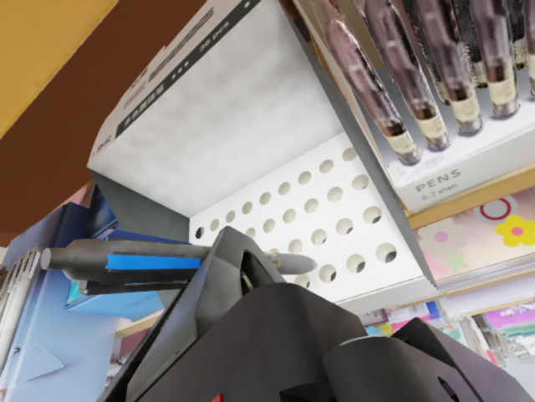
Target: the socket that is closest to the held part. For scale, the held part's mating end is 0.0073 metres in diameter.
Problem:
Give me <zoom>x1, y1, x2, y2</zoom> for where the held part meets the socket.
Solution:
<zoom>270, 210, 370, 310</zoom>
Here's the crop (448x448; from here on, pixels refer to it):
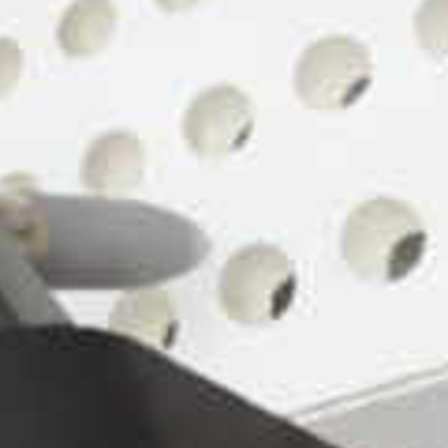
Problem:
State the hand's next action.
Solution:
Tilt the held part's rear end 11° toward the top of the picture and 9° to the far side, pivoting on its leading end. Shift the held part 2.7 mm to the near side. Then guide it straight in.
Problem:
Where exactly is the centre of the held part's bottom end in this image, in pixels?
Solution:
[205, 246]
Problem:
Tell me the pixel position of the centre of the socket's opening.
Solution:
[256, 284]
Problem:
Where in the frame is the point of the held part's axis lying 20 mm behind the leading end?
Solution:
[136, 244]
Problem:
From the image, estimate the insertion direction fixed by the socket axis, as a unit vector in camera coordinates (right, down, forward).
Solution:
[0.59, 0.40, 0.70]
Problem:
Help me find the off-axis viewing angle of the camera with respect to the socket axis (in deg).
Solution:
29
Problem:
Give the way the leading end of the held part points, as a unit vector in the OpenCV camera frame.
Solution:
[0.55, 0.18, 0.82]
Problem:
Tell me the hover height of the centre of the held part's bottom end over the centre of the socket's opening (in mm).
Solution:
11.7
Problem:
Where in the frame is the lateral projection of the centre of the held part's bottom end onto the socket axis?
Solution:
[216, 263]
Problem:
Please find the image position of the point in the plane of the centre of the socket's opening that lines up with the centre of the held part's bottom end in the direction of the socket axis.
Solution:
[245, 267]
